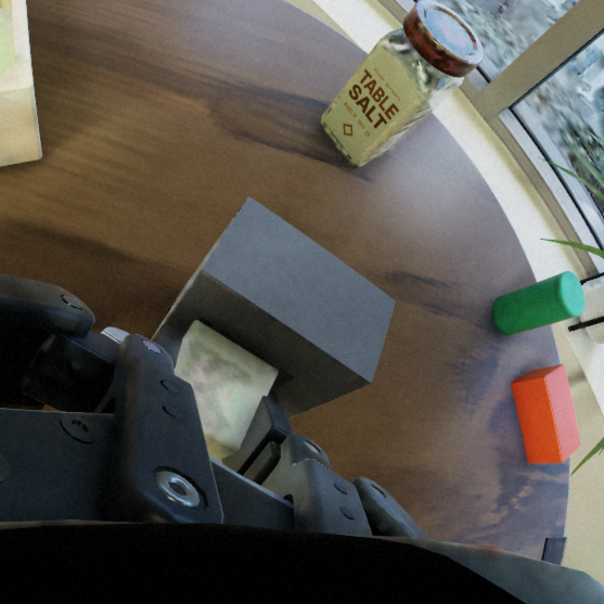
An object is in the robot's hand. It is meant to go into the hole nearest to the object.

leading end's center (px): [221, 363]
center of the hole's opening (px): [227, 364]
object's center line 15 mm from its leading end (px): [201, 400]
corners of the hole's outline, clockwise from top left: [200, 316], [295, 377], [247, 403], [168, 352]
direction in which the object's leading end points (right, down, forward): [0.45, -0.68, 0.58]
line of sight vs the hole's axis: 64°
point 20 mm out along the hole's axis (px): [200, 414]
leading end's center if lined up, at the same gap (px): [223, 371]
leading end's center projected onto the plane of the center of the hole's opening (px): [225, 356]
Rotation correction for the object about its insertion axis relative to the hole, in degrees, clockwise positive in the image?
+5
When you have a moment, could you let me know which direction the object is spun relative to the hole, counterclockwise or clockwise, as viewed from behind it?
Counterclockwise
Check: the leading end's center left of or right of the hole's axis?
left
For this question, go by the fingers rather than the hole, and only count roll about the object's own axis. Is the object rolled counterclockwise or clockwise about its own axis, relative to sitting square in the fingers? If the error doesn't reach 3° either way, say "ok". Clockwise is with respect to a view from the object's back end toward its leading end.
counterclockwise
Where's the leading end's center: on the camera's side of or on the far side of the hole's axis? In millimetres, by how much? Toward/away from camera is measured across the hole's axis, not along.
camera's side, 4.9 mm
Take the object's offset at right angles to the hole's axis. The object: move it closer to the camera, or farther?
Farther
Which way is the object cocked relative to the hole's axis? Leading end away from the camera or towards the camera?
away
